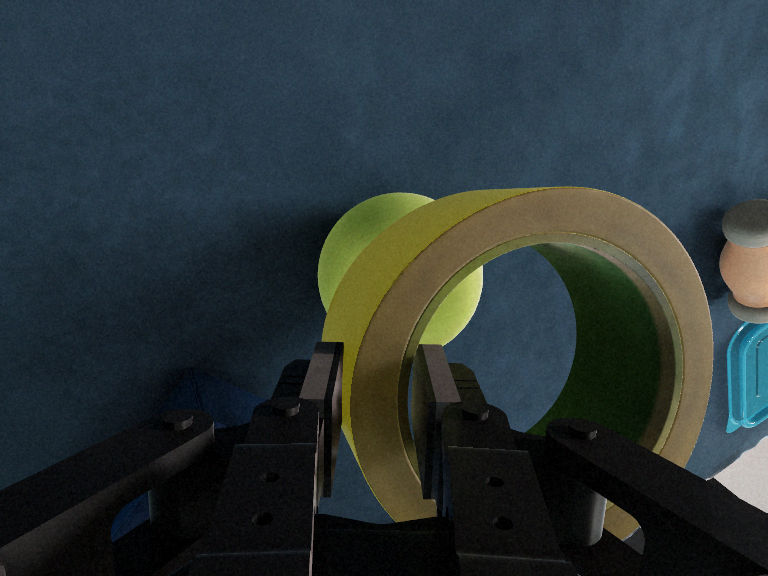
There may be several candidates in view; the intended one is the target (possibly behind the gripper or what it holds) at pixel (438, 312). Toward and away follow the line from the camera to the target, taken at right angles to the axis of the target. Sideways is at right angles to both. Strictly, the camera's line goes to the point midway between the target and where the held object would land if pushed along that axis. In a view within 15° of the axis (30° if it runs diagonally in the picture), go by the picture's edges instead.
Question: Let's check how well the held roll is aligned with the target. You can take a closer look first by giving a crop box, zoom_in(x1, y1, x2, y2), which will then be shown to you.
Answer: zoom_in(300, 50, 740, 490)
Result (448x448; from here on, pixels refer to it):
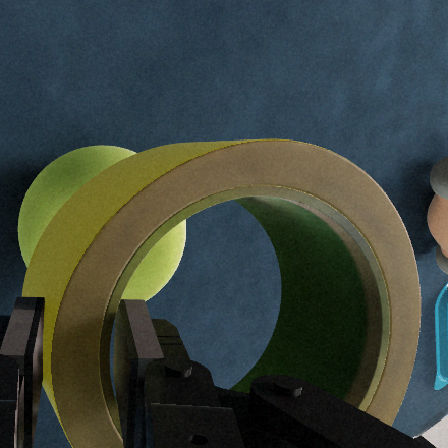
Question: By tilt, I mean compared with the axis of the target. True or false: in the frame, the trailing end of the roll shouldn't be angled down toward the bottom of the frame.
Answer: False
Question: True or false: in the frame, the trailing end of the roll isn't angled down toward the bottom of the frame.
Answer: True
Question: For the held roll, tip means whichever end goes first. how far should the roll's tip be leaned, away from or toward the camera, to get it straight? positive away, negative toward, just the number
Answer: -20°
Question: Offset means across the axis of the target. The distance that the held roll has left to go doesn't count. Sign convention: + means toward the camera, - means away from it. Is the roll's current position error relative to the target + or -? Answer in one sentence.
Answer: The error is -.
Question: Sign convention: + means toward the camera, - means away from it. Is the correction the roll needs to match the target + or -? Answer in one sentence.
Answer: The correction is +.
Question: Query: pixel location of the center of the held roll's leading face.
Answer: [178, 299]
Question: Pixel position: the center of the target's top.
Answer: [140, 267]
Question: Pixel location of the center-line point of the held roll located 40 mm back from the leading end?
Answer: [236, 333]
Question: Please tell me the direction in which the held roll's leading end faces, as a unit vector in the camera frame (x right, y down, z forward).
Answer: [-0.24, -0.14, 0.96]
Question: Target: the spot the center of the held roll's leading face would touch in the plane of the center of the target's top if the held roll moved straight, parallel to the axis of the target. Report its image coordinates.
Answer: [152, 274]
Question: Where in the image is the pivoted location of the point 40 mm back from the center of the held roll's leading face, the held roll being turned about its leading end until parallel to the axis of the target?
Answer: [254, 371]
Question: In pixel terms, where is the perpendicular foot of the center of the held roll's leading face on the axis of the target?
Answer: [166, 292]
